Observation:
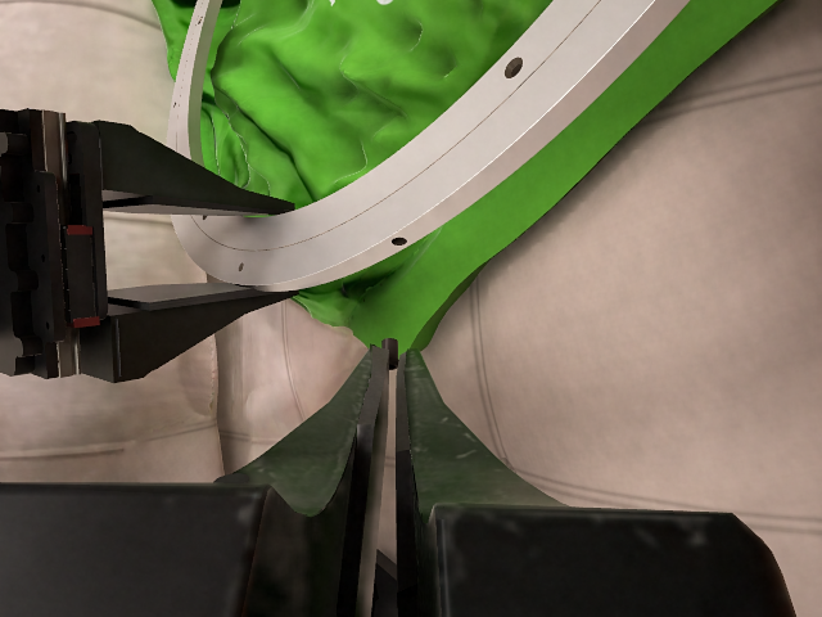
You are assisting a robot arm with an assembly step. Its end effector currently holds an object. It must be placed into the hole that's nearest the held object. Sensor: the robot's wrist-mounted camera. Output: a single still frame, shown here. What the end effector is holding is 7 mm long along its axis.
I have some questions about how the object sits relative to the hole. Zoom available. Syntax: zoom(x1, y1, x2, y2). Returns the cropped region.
zoom(250, 200, 460, 410)
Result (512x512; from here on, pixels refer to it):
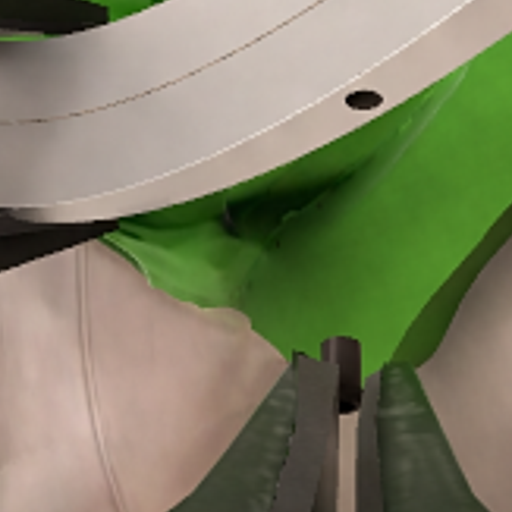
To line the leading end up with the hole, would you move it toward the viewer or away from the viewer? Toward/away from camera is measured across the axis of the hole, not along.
Away
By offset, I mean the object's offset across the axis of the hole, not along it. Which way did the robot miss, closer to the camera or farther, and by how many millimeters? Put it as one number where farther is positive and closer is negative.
-4.5 mm
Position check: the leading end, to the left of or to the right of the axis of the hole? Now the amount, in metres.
0.0032 m left
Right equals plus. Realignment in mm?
3.2 mm
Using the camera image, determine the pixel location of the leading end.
(340, 345)
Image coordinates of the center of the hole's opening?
(364, 100)
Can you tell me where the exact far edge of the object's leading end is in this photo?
(341, 353)
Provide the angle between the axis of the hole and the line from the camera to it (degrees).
58
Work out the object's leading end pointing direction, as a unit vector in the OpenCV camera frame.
[-0.03, -0.87, 0.49]
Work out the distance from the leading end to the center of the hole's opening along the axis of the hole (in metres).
0.0328
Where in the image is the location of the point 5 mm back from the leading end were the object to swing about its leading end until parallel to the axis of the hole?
(341, 389)
